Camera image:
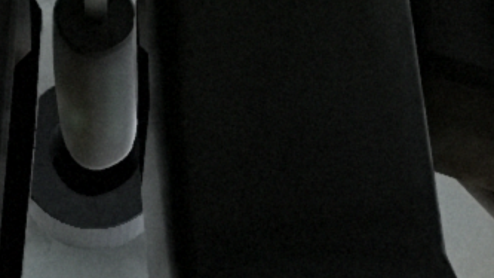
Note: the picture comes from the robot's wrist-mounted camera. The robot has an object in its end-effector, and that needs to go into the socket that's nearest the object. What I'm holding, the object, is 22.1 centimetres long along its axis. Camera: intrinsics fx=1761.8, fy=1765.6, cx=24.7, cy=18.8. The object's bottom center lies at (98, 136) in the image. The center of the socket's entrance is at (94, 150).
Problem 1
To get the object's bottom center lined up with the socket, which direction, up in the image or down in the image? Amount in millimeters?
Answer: Up, 2.8 mm
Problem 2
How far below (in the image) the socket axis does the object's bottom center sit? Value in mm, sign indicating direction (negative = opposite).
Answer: 2.8
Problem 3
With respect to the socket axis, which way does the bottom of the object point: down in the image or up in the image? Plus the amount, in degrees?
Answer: Down, 1 degree
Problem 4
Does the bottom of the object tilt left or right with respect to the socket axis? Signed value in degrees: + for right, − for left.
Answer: 1
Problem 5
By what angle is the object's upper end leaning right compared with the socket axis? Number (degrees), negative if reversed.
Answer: -1
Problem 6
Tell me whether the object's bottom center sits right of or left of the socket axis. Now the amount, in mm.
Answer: Right, 0.5 mm
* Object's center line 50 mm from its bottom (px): (96, 66)
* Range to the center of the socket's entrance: 33.2 cm
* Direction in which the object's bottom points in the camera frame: [0.04, 0.27, 0.96]
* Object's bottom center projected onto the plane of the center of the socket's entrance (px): (96, 165)
